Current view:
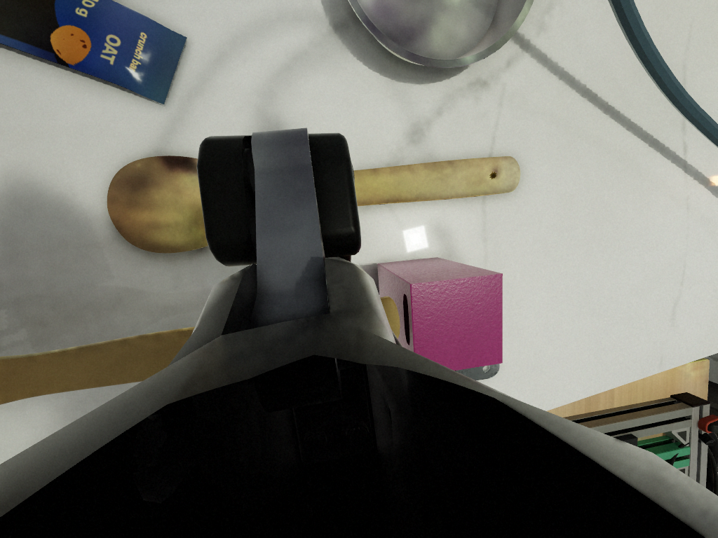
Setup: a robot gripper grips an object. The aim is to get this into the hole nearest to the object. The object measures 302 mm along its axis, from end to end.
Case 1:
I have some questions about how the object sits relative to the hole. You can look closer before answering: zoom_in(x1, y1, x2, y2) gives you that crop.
zoom_in(350, 260, 450, 360)
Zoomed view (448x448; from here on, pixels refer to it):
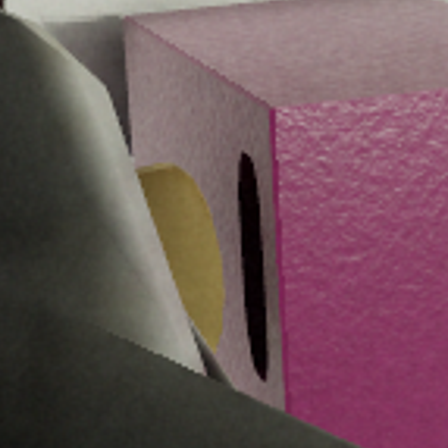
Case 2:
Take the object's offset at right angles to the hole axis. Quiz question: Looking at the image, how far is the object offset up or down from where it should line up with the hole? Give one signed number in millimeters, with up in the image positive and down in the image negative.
+0.7 mm
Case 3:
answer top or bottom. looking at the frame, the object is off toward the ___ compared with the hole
top
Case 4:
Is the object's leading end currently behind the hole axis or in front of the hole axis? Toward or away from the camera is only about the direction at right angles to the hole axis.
in front
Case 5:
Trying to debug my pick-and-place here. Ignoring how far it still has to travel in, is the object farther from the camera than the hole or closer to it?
Closer
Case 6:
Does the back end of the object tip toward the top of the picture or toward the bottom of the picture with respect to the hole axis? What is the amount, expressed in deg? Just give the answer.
1° down
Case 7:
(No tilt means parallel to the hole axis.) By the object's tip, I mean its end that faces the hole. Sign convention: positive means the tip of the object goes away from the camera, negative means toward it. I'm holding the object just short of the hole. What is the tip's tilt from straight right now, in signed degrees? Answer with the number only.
-2
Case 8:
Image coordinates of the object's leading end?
(217, 265)
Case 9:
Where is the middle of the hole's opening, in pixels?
(252, 266)
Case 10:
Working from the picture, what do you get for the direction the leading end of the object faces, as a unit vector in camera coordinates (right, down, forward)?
[0.99, -0.13, 0.09]
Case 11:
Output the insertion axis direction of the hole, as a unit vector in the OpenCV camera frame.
[0.99, -0.10, 0.12]
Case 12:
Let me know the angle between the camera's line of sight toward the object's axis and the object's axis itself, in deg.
78
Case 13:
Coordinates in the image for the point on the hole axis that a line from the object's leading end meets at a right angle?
(211, 272)
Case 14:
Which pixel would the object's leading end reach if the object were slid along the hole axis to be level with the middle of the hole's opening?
(259, 260)
